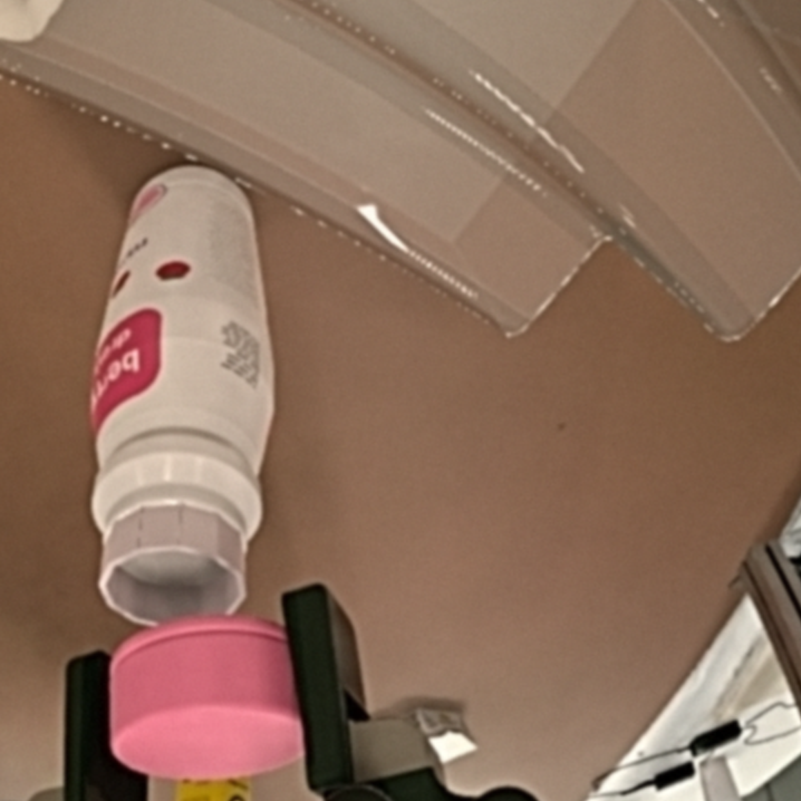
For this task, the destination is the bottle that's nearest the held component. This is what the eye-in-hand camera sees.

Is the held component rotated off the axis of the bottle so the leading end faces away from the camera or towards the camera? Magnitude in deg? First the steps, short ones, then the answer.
If it were straight, the held component would be seen about 62° from end-on
It's seen about 63° from end-on
Its rear end leans 63 - 62 = 1° away from the camera, so its leading end points towards the camera
=> Towards, 1°
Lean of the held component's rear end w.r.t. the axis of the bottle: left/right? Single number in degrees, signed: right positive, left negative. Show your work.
Leading end at (209, 662)
10 mm back along its center line: (212, 707)
If it were straight, that would be at (209, 707)
The difference has a component of 3.7 px right
At about 5.19 px/mm, that's 3.7 / 5.19 = 0.7 mm
Its rear end leans asin(0.7 / 10) = 4° that way, so its leading end points left
=> 4
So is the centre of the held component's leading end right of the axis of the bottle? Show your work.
Leading end at (209, 662), bottle at (172, 590)
Gap along the axis ≈ 22.9 mm
Pushed straight on, it lands at (210, 571)
Its miss has a component of 37.5 px right
Scale that way ≈ 4.44 px/mm
Offset = 37.5 / 4.44 = 8.4 mm
=> Yes
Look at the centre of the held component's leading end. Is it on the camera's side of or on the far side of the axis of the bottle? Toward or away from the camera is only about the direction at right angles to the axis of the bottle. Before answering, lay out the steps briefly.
Leading end at (209, 662), bottle at (172, 590)
Gap along the axis ≈ 22.9 mm
Pushed straight on, it lands at (210, 571)
Its miss has a component of 20.2 px towards the camera
Scale that way ≈ 2.54 px/mm
Offset = 20.2 / 2.54 = 8.0 mm
=> Camera's side
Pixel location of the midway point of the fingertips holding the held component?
(206, 639)
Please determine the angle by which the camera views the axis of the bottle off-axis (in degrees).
56°
